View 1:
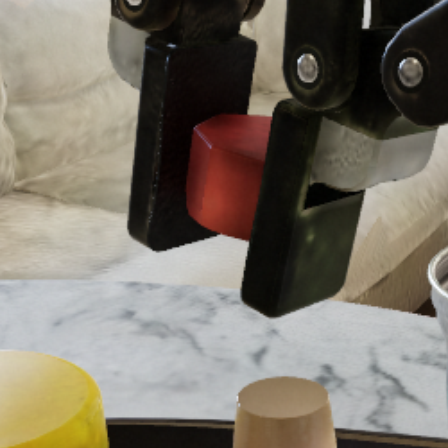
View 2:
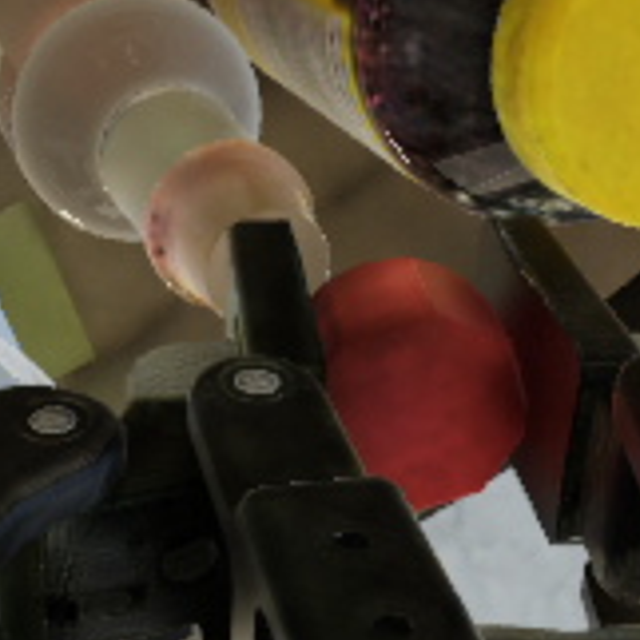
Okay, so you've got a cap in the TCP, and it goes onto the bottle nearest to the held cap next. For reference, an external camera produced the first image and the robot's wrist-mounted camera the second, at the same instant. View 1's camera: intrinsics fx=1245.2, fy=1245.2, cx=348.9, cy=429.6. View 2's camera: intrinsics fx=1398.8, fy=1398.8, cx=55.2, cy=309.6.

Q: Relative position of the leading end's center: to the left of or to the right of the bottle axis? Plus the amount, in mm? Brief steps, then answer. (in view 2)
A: Leading end at (388, 354), bottle at (268, 270)
Gap along the axis ≈ 37.1 mm
Pushed straight on, it lands at (289, 248)
Its miss has a component of 20.3 px to the right
Scale that way ≈ 6.9 px/mm
Offset = 20.3 / 6.9 = 2.9 mm
Final answer: right, 2.9 mm
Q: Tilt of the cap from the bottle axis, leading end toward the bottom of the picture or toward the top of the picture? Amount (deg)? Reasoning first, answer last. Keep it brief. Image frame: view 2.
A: Leading end at (388, 354)
10 mm back along its center line: (405, 397)
If it were straight, that would be at (423, 390)
The difference has a component of 7.0 px toward the bottom of the picture
At about 8.35 px/mm, that's 7.0 / 8.35 = 0.8 mm
Its tail end leans asin(0.8 / 10) = 5° that way, so its leading end points toward the top of the picture
Final answer: up, 5°
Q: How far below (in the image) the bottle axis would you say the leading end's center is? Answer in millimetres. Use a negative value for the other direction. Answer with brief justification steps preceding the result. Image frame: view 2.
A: Leading end at (388, 354), bottle at (268, 270)
Gap along the axis ≈ 37.1 mm
Pushed straight on, it lands at (289, 248)
Its miss has a component of 20.9 px toward the top of the picture
Scale that way ≈ 6.73 px/mm
Offset = 20.9 / 6.73 = 3.1 mm
Final answer: -3.1
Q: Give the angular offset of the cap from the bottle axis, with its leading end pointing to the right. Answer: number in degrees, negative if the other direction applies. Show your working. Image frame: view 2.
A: Leading end at (388, 354)
10 mm back along its center line: (405, 397)
If it were straight, that would be at (423, 390)
The difference has a component of 15.7 px to the left
At about 8.75 px/mm, that's 15.7 / 8.75 = 1.8 mm
Its tail end leans asin(1.8 / 10) = 10° that way, so its leading end points to the right
Final answer: +10
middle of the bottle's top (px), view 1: (283, 396)
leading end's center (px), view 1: (253, 214)
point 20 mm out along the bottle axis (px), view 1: (280, 301)
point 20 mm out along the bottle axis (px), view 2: (314, 324)
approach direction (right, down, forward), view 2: [-0.15, -0.37, 0.92]
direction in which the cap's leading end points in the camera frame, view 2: [0.03, -0.45, 0.89]
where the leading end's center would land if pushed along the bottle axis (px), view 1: (261, 397)
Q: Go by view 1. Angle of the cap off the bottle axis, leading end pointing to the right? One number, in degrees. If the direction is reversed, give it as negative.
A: -11
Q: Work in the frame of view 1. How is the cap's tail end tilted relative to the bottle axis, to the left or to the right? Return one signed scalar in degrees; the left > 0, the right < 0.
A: -11
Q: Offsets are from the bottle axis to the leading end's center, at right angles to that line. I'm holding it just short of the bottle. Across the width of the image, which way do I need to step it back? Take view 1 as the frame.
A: To the right.
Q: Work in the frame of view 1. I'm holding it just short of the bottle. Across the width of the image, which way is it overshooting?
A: To the left.
